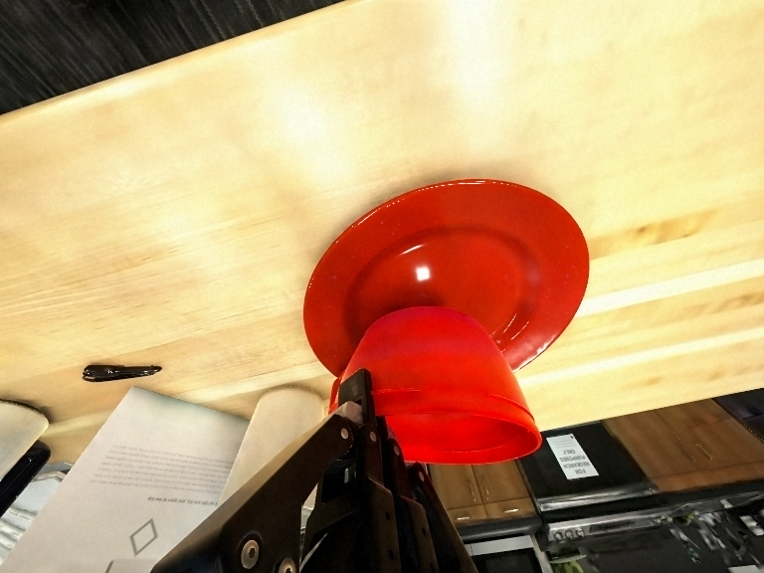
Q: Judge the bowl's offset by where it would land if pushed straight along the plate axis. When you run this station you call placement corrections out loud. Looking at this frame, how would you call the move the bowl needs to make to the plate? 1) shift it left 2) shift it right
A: 2
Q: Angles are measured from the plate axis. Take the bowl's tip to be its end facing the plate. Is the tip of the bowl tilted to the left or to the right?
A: The tip is tilted to the right.
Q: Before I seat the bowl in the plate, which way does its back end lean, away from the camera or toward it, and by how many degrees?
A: Away from the camera, by 7 degrees.
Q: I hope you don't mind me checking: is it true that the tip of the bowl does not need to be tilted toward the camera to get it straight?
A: Yes
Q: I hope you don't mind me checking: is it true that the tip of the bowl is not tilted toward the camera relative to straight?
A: No
